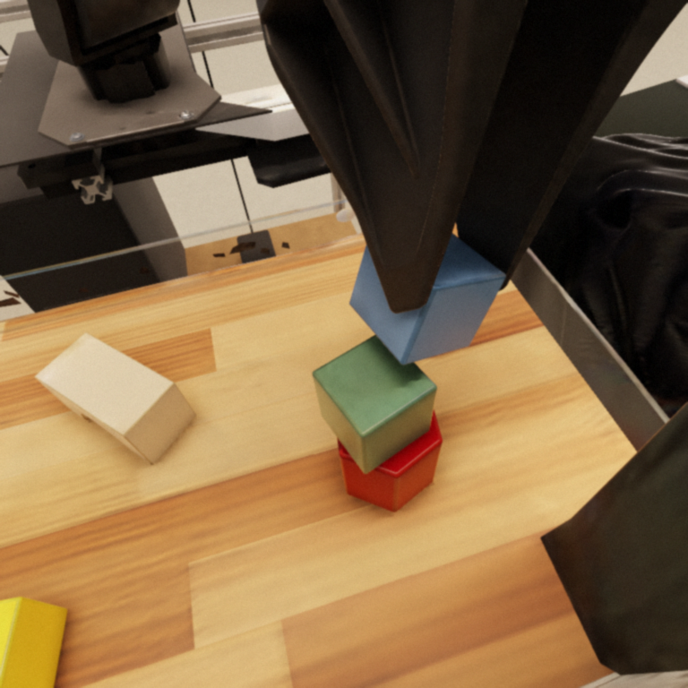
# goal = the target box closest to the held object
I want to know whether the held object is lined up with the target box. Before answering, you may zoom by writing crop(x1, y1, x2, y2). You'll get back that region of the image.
crop(230, 200, 560, 530)
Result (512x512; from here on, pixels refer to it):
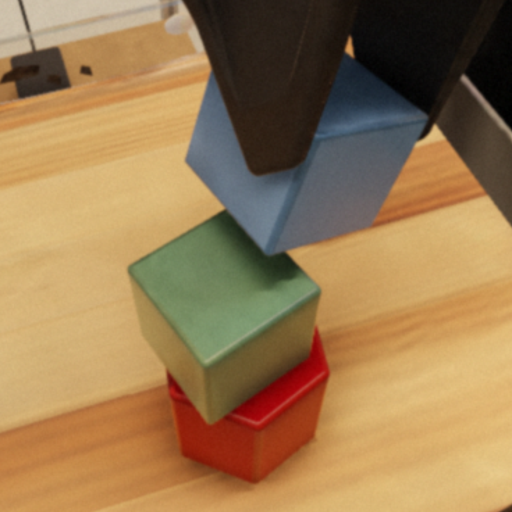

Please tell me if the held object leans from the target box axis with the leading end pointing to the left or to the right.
Left

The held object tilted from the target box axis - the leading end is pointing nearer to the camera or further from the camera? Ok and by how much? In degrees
Nearer, 13.8°

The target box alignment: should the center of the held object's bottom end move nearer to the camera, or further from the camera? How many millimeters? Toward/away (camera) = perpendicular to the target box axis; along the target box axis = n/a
Nearer, 16.3 mm

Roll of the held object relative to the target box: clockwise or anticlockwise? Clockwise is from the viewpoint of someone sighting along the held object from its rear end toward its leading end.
Clockwise

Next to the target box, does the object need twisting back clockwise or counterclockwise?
counterclockwise

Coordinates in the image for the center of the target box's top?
(222, 276)

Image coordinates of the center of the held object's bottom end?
(276, 195)

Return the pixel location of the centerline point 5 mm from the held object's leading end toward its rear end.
(283, 176)

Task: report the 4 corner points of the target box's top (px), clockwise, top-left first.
(123, 265), (236, 199), (325, 289), (204, 369)

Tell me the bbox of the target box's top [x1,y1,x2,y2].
[123, 199, 325, 369]

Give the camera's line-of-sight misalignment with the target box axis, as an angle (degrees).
32.9°

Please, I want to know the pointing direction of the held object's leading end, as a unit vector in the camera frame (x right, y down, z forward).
[-0.22, 0.74, 0.63]

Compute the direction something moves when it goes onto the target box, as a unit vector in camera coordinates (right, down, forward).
[0.07, 0.61, 0.79]

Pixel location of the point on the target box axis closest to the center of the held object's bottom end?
(221, 258)

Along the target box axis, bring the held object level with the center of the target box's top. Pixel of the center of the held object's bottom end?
(274, 214)
